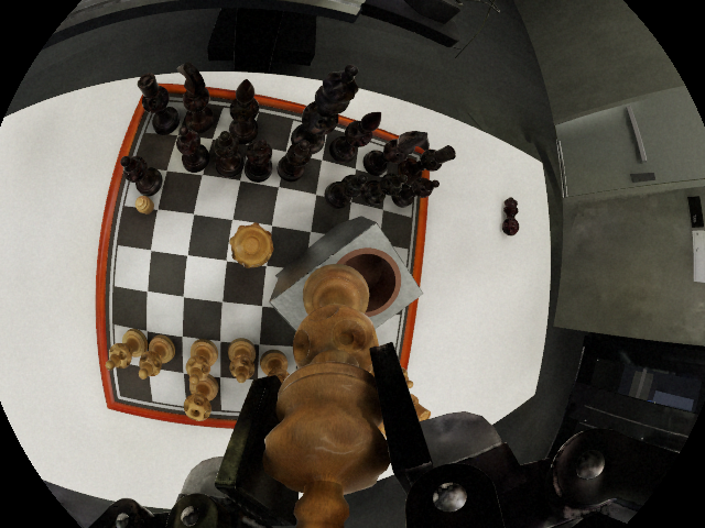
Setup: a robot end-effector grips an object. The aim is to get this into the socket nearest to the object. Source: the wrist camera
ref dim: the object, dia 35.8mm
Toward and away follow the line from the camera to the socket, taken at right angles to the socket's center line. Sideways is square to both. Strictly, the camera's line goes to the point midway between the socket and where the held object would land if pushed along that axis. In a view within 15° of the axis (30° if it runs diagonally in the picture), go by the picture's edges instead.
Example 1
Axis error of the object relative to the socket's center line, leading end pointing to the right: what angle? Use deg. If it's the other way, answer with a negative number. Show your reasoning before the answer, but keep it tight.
Leading end at [335, 294]
50 mm back along its center line: [336, 344]
If it were straight, that would be at [347, 343]
The difference has a component of 10.5 px to the left
At about 2.69 px/mm, that's 10.5 / 2.69 = 3.9 mm
Its tail end leans asin(3.9 / 50) = 4° that way, so its leading end points to the right
=> 4
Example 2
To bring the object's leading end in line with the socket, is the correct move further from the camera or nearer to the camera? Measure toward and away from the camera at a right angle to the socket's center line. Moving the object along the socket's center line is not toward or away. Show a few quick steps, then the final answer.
Leading end at [335, 294], socket at [365, 284]
Gap along the axis ≈ 27.0 mm
Pushed straight in, it lands at [332, 279]
Its miss has a component of 17.7 px nearer to the camera
Scale that way ≈ 1.44 px/mm
Offset = 17.7 / 1.44 = 12.3 mm
=> further
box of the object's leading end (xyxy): [303, 263, 368, 323]
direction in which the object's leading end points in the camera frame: [-0.07, -0.26, 0.96]
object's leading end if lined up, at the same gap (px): [375, 299]
